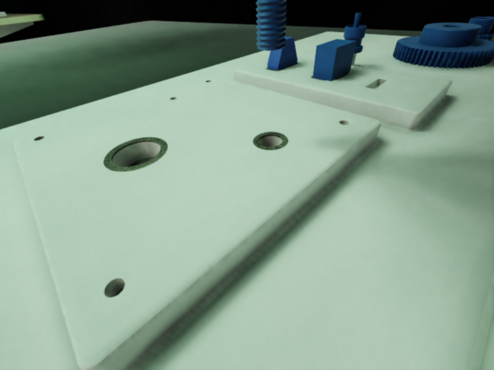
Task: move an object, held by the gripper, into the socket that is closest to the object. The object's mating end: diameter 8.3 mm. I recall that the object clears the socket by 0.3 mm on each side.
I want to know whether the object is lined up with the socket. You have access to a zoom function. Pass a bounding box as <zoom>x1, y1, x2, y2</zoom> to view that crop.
<zoom>130, 0, 380, 250</zoom>
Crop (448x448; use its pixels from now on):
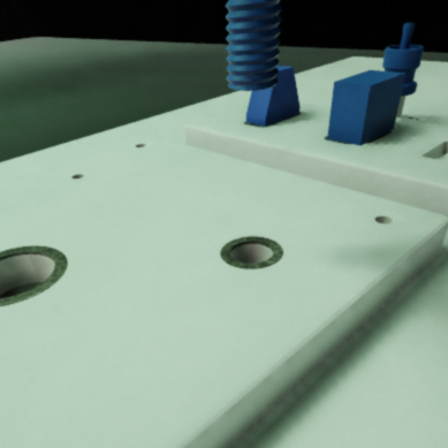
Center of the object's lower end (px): (252, 84)
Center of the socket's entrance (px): (251, 251)
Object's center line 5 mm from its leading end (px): (252, 46)
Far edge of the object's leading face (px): (252, 78)
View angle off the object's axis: 78.4°
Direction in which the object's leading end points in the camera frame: [0.06, 0.73, 0.68]
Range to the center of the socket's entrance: 8.4 cm
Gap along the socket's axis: 29 mm
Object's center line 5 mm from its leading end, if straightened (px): (252, 46)
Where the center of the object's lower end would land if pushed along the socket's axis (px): (251, 245)

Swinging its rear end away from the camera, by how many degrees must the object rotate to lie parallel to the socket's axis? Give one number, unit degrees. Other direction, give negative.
+1.2

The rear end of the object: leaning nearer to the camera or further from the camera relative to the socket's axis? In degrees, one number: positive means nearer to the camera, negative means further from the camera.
+1.2

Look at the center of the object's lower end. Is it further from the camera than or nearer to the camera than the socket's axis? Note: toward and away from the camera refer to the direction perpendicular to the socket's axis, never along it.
Further

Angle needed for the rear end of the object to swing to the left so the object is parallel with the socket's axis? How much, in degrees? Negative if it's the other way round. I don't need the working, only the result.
+0.2
